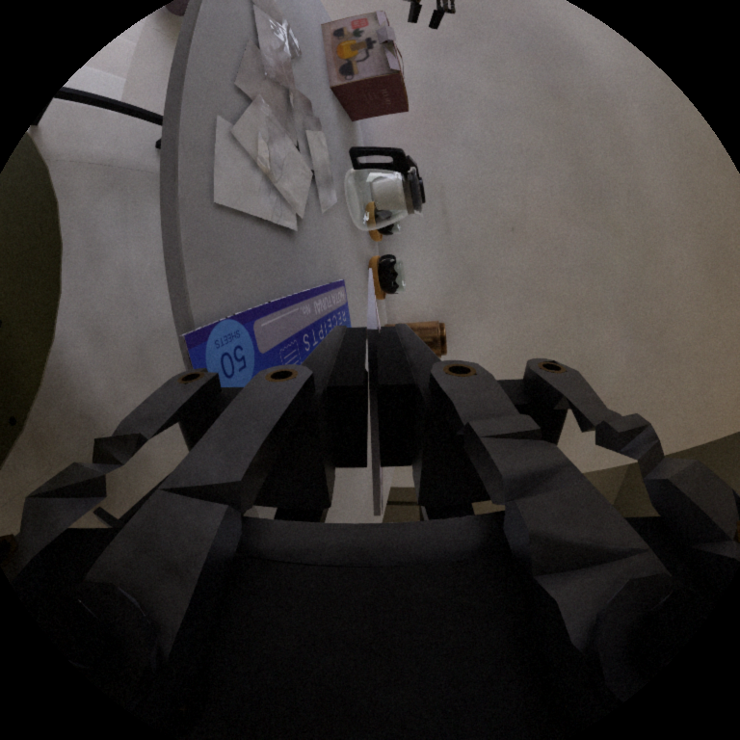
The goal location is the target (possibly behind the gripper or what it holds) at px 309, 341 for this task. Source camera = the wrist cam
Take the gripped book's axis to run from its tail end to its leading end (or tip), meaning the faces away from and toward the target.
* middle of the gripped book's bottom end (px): (370, 335)
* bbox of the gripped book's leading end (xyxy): [367, 268, 373, 515]
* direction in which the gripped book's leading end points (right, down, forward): [-1.00, 0.03, 0.01]
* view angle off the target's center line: 65°
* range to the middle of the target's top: 27.2 cm
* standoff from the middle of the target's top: 61.6 mm
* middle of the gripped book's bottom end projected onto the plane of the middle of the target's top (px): (303, 341)

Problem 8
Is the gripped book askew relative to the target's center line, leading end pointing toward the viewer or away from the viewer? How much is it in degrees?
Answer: 13° toward

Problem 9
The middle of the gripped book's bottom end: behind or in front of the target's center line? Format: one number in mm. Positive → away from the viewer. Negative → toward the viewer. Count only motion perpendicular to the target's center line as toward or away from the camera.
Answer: -11.3

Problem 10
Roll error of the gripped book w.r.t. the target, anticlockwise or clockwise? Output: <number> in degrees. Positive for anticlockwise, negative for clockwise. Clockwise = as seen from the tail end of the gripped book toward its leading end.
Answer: 3

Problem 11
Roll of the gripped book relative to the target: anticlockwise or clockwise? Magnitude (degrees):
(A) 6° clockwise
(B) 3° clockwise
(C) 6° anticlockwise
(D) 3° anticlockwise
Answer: D

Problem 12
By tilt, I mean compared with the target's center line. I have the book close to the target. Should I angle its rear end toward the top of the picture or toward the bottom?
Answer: Top

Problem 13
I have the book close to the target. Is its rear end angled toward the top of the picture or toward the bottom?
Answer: Bottom
